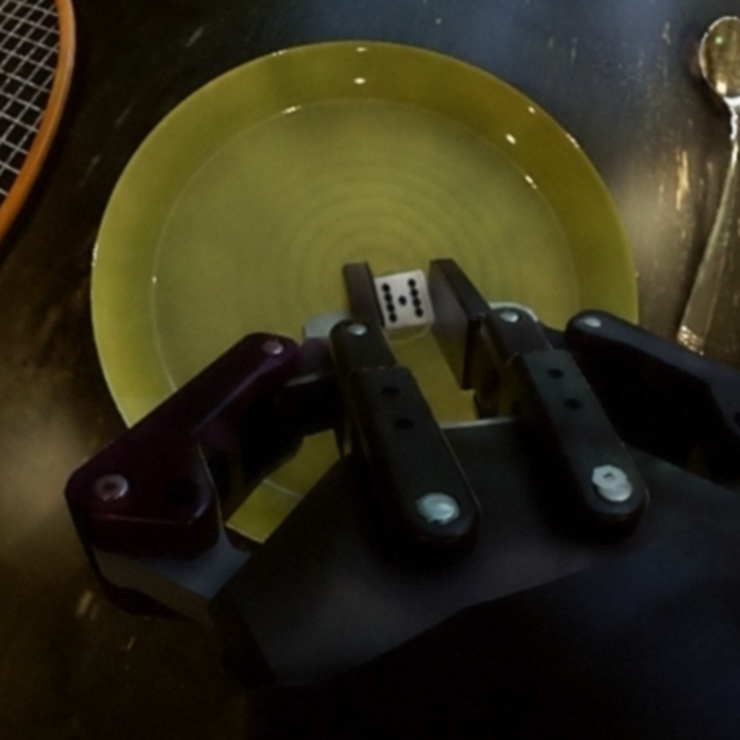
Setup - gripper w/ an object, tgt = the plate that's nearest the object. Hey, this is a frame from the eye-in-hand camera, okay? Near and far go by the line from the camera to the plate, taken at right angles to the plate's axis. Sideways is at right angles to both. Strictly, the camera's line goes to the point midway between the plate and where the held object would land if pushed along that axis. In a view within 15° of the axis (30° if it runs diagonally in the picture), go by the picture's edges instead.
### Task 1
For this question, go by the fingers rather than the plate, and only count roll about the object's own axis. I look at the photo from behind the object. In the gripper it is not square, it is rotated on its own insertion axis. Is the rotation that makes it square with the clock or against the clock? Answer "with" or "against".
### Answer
with
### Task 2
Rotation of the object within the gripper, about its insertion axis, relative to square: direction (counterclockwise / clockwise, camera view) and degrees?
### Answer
counterclockwise, 8.2°
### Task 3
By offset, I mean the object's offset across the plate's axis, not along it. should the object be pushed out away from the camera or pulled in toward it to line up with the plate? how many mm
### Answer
pushed out away from the camera, 15.3 mm
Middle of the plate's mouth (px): [379, 263]
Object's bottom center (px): [394, 317]
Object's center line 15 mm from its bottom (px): [402, 301]
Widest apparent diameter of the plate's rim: 526 px
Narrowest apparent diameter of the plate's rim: 495 px
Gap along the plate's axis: 2.9 mm
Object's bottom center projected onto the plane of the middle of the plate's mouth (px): [392, 319]
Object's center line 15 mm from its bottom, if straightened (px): [402, 302]
